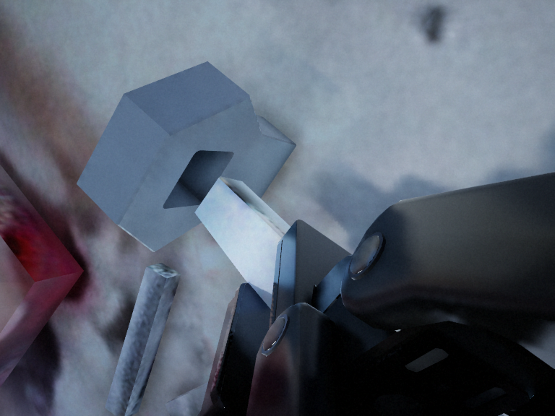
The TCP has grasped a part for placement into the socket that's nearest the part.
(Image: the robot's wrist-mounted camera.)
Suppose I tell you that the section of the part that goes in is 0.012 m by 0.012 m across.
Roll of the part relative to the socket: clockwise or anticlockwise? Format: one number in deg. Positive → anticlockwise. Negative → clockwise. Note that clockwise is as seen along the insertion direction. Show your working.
Across its leading end, its midline runs from (204, 211) to (231, 178)
Matched to the socket, that would run from (206, 211) to (230, 178)
So it's rolled about 6° clockwise
=> -6
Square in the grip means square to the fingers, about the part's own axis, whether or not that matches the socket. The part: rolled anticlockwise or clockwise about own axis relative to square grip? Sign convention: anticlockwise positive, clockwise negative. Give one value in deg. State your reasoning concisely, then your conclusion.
Across its leading end, its midline runs from (204, 211) to (231, 178)
Square in the fingers, that would run from (206, 211) to (230, 178)
So it's rolled about 6° clockwise
=> -6
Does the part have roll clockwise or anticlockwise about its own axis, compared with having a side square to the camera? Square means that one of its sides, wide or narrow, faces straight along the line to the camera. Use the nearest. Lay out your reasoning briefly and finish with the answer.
Across its leading end, its midline runs from (204, 211) to (231, 178)
Square to the camera, that would run from (201, 210) to (234, 180)
So it's rolled about 20° anticlockwise
=> Anticlockwise
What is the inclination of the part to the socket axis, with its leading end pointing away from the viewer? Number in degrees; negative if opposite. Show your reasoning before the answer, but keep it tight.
If it were straight, the part would be seen about 66° from end-on
It's seen about 63° from end-on
Its tail end leans 66 - 63 = 3° toward the viewer, so its leading end points away from the viewer
=> 3
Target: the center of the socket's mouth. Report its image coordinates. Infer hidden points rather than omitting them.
(199, 179)
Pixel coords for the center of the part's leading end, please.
(218, 195)
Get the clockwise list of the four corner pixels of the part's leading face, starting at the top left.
(218, 175), (244, 181), (218, 213), (190, 210)
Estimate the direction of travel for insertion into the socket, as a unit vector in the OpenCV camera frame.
[-0.71, -0.63, 0.31]
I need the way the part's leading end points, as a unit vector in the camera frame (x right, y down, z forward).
[-0.64, -0.67, 0.37]
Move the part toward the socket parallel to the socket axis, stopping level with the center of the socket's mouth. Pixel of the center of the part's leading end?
(199, 178)
